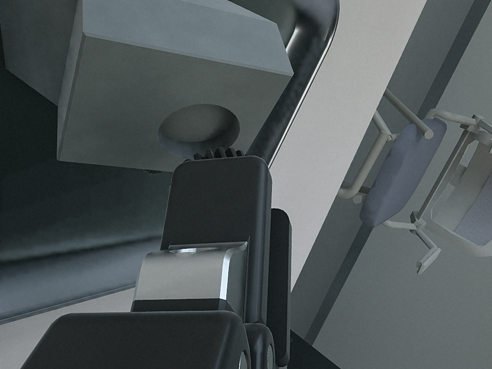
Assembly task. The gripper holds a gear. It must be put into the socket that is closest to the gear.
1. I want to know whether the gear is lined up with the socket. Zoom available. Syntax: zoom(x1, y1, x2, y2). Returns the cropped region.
zoom(60, 0, 310, 250)
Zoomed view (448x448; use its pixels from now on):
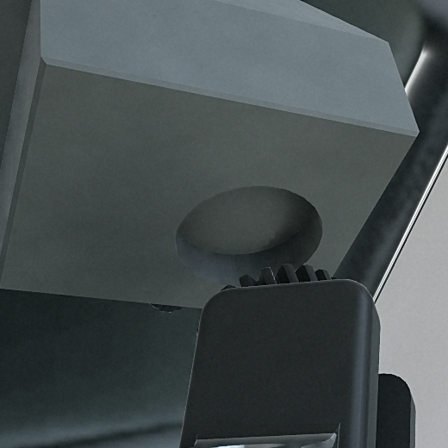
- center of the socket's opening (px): (249, 239)
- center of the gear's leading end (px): (271, 315)
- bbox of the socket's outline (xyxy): [174, 186, 322, 285]
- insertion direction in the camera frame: [-0.18, -0.80, 0.57]
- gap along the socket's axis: 21 mm
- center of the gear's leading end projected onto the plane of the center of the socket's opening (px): (251, 207)
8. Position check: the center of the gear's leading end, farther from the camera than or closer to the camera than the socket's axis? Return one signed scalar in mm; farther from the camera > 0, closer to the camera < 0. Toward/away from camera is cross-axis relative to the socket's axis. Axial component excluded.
-7
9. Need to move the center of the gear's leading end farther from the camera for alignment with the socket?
yes
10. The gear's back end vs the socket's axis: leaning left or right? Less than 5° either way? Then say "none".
right
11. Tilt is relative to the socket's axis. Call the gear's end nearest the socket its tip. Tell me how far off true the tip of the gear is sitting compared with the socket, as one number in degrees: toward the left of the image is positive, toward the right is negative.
7.5°
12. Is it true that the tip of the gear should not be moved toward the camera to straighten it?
No
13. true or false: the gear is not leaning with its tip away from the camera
false
